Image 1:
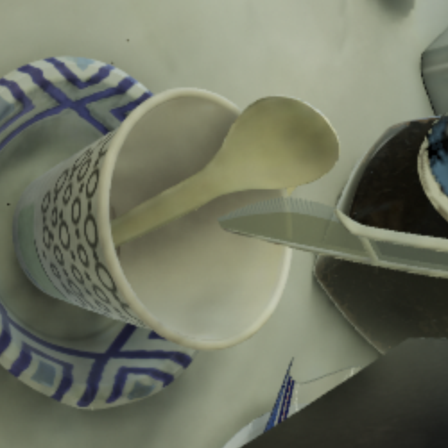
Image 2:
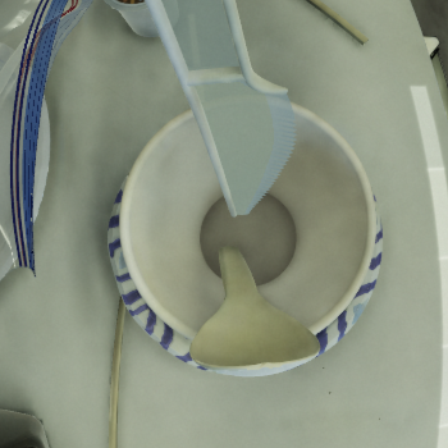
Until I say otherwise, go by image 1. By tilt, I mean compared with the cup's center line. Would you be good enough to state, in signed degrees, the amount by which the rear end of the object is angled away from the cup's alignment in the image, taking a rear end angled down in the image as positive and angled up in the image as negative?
+12°

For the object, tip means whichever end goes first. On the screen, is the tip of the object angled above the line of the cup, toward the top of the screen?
Yes

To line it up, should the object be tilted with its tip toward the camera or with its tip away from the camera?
Tilt it 8° with its tip toward the camera.

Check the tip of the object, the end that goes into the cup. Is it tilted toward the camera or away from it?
Away from it

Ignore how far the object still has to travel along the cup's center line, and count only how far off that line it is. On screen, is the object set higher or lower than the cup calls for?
lower
